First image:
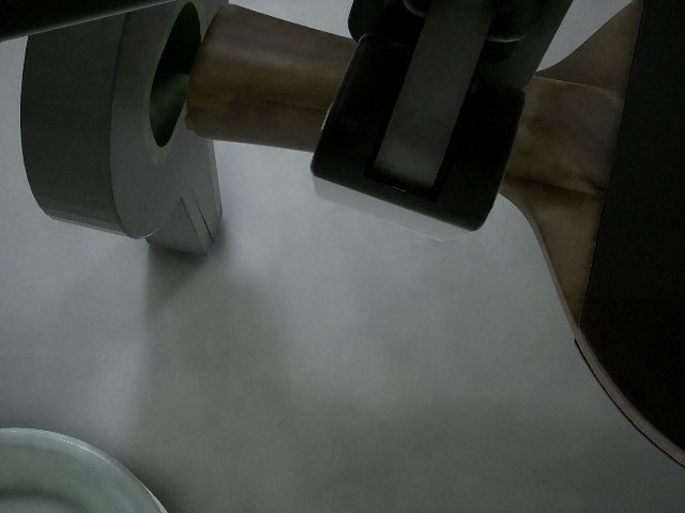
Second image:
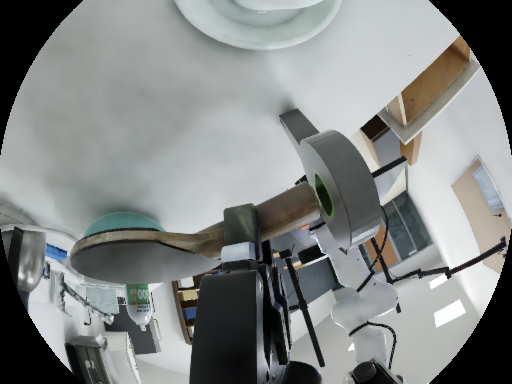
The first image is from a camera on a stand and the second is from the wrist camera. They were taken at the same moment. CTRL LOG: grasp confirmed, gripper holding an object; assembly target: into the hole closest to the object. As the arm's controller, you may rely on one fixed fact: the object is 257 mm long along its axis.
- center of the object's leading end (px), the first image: (207, 69)
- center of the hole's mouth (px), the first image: (176, 75)
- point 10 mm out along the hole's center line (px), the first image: (214, 83)
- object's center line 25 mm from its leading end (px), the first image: (303, 88)
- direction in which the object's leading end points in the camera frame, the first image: [-0.96, -0.22, 0.16]
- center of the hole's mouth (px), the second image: (322, 195)
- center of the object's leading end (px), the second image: (313, 199)
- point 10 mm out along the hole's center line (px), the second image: (310, 201)
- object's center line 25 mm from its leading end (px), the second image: (283, 213)
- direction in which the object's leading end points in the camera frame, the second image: [0.91, -0.41, -0.10]
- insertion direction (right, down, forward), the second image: [0.91, -0.38, -0.13]
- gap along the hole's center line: 6.3 mm
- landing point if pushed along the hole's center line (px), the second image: (321, 196)
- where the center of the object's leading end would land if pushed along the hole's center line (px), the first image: (183, 64)
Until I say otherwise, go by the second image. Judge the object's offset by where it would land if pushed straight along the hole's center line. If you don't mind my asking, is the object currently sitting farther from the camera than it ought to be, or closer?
farther
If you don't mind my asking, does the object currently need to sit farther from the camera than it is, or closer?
closer
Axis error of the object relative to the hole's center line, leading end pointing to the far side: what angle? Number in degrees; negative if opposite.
1
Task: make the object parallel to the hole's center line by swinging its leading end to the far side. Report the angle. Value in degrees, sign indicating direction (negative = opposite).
-1
